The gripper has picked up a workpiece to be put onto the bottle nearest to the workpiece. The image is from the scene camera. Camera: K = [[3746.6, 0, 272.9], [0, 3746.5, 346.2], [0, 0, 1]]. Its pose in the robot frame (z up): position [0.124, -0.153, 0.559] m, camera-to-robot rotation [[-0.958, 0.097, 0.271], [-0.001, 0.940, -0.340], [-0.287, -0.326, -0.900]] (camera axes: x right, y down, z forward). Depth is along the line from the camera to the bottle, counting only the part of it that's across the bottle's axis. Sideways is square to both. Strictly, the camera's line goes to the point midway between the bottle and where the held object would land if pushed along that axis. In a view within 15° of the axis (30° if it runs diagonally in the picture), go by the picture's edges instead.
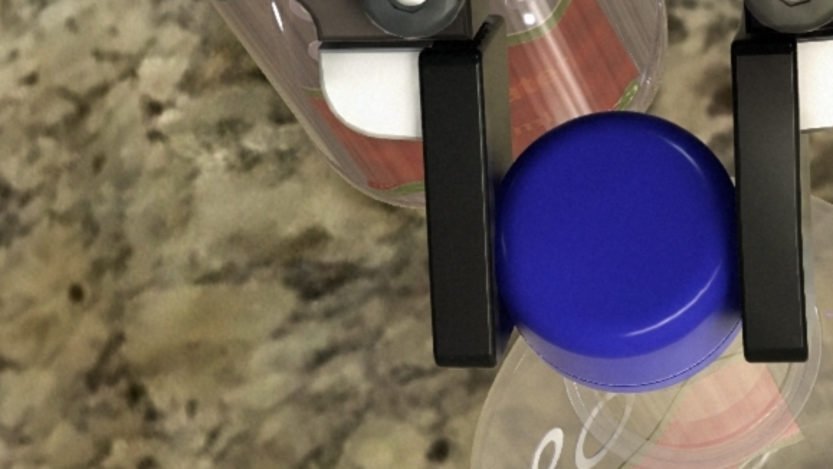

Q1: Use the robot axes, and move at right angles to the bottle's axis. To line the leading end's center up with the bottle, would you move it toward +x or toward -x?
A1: -x
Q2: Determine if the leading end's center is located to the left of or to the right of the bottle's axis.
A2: left
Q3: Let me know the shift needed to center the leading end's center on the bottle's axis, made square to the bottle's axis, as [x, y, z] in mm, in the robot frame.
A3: [-2.4, 1.7, 0.0]
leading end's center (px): [630, 269]
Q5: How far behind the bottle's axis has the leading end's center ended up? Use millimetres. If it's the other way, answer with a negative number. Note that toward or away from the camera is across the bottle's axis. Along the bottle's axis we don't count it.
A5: 2.6
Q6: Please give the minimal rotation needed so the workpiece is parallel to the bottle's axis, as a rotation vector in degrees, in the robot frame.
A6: [7, 5, 0]
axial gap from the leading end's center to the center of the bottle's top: 3.1 mm
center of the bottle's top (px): [657, 290]
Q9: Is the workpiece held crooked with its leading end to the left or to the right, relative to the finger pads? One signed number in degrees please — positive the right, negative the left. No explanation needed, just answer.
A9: 0
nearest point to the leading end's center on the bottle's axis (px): [651, 280]
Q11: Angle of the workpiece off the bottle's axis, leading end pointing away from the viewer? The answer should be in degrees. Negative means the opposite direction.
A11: 8
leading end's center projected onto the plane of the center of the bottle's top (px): [636, 278]
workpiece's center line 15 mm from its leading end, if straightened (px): [604, 223]
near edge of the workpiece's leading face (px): [692, 377]
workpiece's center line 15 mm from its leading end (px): [615, 237]
